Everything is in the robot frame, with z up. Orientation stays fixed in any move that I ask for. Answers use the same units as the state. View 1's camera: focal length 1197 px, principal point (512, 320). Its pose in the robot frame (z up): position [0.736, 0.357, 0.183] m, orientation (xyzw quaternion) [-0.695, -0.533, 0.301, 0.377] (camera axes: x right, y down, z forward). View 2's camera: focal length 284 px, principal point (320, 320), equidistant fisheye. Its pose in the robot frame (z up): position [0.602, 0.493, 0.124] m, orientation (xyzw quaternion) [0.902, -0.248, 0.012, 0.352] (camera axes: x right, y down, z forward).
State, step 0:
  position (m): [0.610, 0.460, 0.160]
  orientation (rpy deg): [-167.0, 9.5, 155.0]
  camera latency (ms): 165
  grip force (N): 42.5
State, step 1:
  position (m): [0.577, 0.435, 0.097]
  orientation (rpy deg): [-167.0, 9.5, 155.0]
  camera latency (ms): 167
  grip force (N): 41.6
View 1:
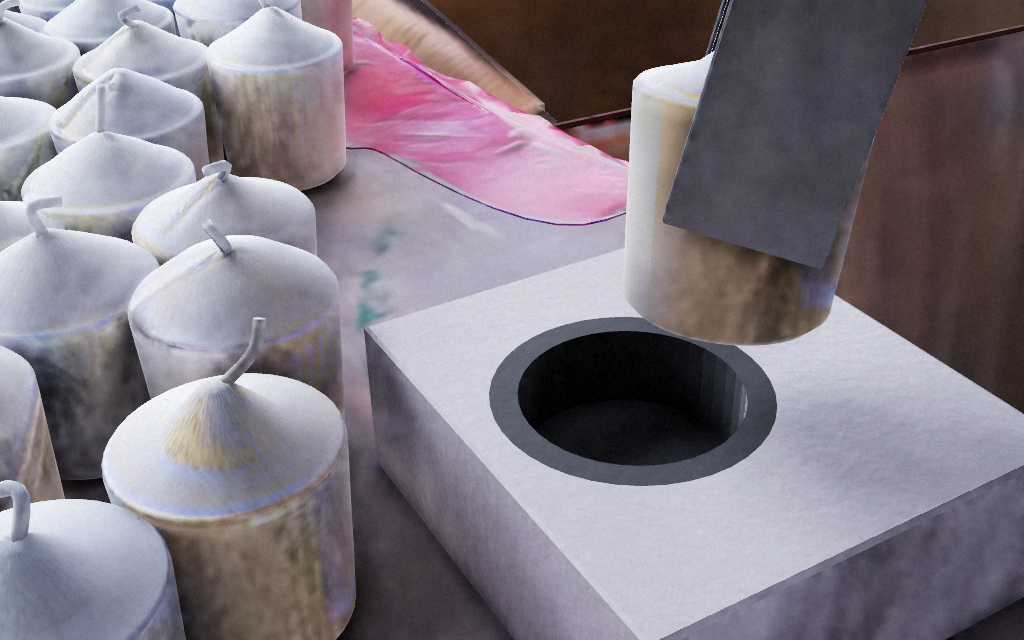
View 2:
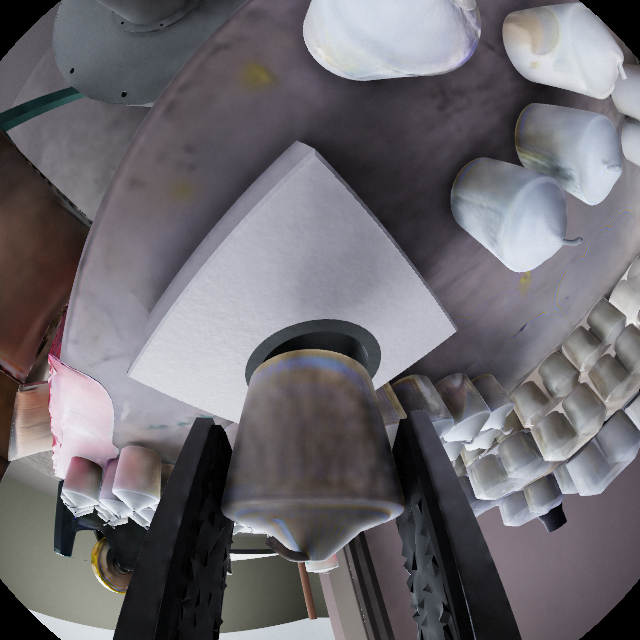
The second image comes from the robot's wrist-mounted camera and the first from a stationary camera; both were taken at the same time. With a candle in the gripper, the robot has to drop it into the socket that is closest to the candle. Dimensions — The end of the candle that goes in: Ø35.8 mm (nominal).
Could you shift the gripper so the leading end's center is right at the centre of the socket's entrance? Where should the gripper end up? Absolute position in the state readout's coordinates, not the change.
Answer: [0.574, 0.420, 0.081]
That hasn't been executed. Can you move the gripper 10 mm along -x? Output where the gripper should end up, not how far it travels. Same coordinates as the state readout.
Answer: [0.567, 0.435, 0.097]
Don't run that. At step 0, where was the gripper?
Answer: [0.610, 0.460, 0.160]
